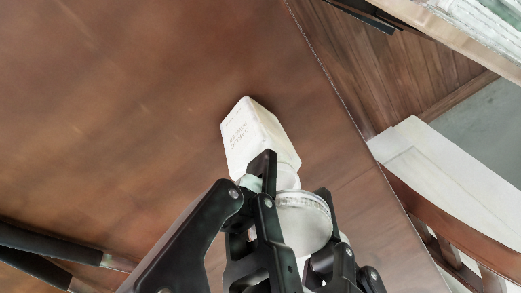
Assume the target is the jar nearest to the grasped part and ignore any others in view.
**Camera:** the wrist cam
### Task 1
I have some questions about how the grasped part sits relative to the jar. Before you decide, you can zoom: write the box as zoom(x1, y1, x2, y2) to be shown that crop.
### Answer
zoom(190, 80, 400, 290)
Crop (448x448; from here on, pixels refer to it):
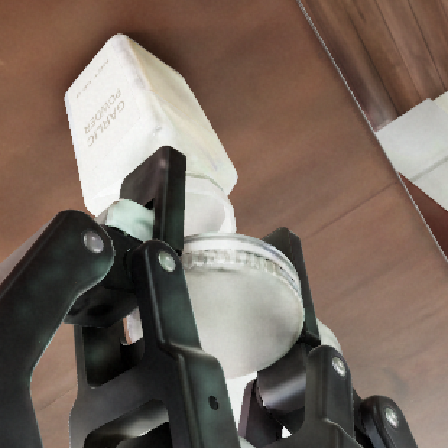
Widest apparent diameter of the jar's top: 118 px
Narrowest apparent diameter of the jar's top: 83 px
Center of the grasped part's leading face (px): (211, 296)
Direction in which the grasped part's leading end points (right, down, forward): [-0.01, -0.54, 0.84]
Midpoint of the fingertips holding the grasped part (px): (212, 202)
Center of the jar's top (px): (179, 235)
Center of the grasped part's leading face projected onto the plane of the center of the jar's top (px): (173, 198)
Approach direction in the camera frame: [-0.21, -0.56, 0.80]
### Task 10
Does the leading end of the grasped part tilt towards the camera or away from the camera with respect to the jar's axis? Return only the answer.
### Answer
Away
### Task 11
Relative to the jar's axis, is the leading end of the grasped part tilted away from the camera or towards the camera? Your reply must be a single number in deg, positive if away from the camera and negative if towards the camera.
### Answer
+5
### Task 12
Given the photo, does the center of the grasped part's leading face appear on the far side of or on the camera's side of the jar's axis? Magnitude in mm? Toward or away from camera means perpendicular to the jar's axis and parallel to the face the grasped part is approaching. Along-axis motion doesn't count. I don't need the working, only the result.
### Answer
16 mm to the camera's side
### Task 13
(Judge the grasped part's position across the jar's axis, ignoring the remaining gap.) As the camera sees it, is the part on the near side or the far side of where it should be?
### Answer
the near side
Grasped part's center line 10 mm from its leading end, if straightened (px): (223, 328)
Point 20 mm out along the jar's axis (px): (196, 281)
